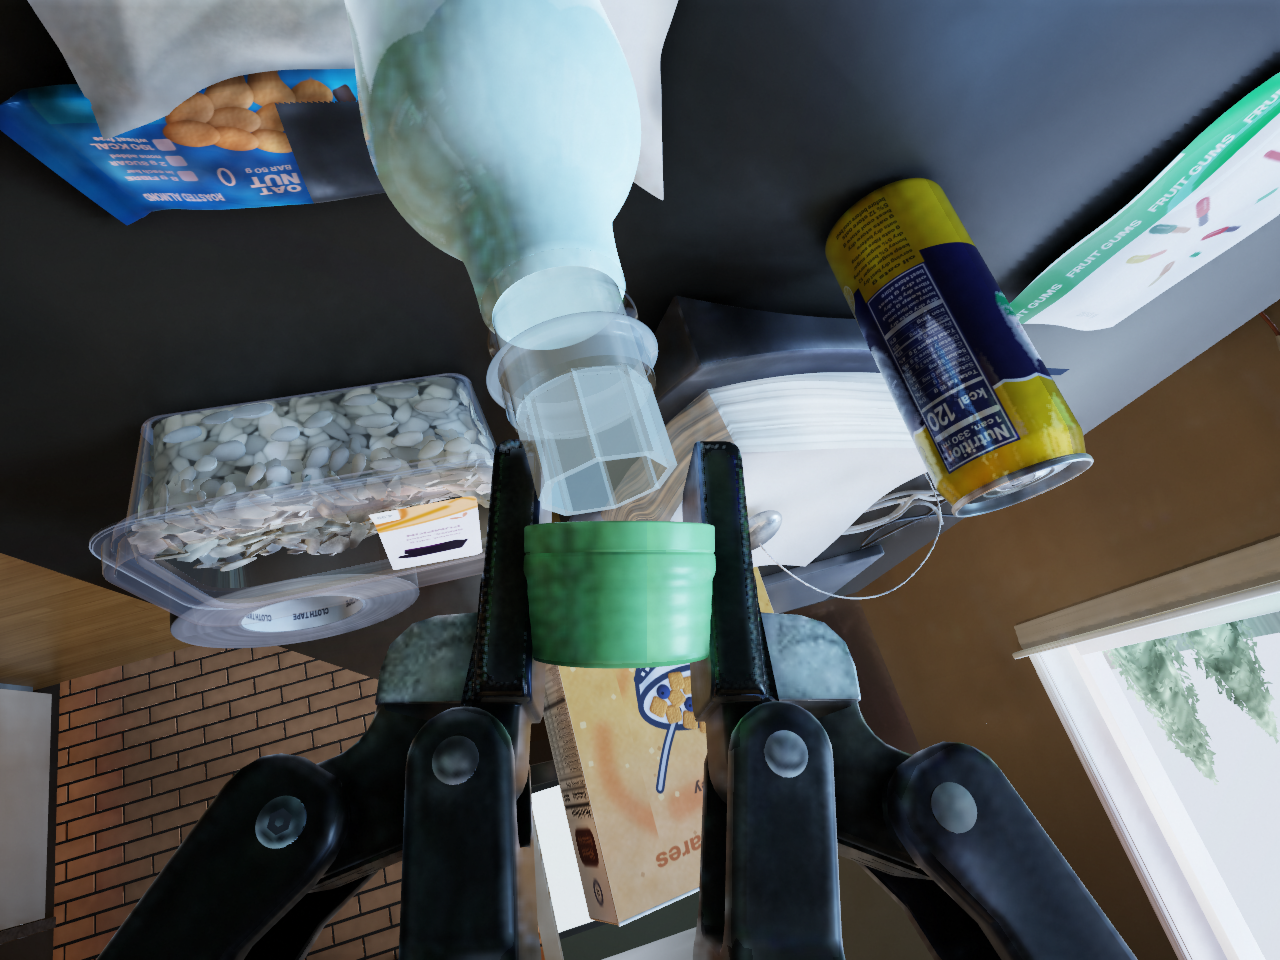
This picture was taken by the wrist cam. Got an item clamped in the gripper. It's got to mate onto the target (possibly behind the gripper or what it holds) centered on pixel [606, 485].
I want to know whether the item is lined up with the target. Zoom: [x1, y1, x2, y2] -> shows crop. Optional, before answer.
[400, 430, 750, 780]
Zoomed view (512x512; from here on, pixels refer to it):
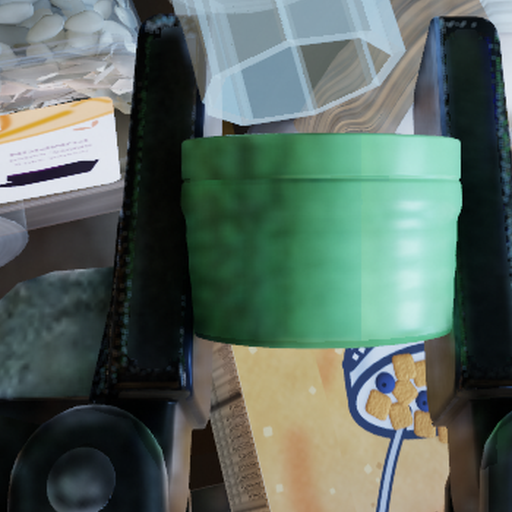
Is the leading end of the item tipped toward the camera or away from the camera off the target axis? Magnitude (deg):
14 degrees toward
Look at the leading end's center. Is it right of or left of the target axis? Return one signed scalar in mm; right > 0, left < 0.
0
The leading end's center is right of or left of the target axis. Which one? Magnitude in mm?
0 mm
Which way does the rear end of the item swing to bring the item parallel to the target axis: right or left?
Right
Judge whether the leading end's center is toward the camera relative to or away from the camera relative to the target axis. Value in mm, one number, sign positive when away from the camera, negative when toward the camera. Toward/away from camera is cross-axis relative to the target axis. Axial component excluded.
-1
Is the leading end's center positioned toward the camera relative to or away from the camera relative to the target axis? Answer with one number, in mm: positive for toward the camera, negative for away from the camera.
+1
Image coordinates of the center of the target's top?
(302,81)
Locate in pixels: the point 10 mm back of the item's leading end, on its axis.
(321,249)
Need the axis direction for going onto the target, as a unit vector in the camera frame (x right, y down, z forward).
[-0.27, -0.89, 0.36]
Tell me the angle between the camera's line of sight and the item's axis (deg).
87
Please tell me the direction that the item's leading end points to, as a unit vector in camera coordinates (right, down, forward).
[-0.01, -0.99, 0.13]
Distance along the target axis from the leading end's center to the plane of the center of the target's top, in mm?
7 mm
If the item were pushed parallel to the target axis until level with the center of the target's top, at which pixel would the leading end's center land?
(303,78)
